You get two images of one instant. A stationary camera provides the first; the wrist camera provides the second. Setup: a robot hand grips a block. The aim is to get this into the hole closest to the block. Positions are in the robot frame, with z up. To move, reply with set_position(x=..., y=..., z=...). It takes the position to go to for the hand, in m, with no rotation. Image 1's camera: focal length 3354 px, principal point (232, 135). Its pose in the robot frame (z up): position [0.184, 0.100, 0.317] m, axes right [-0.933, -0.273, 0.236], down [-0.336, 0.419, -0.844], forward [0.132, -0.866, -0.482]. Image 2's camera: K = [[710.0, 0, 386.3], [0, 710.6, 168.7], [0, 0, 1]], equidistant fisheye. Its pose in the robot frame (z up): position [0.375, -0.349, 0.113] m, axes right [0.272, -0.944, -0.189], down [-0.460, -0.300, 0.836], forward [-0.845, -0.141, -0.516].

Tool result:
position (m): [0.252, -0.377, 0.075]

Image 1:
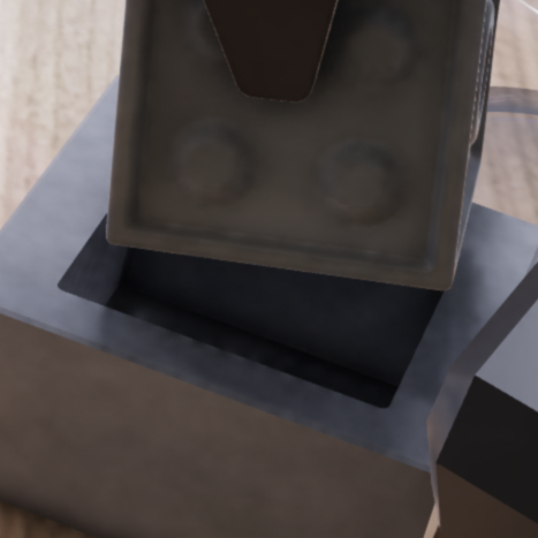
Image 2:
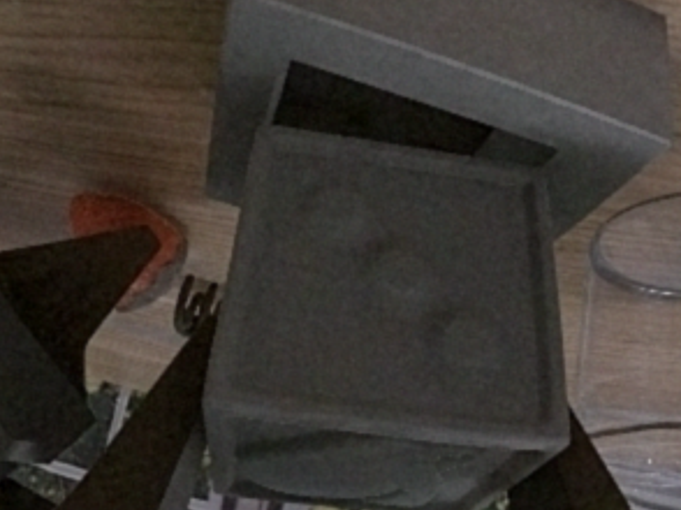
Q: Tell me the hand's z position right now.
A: 0.075 m
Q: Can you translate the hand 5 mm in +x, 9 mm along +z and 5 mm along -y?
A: set_position(x=0.257, y=-0.382, z=0.084)
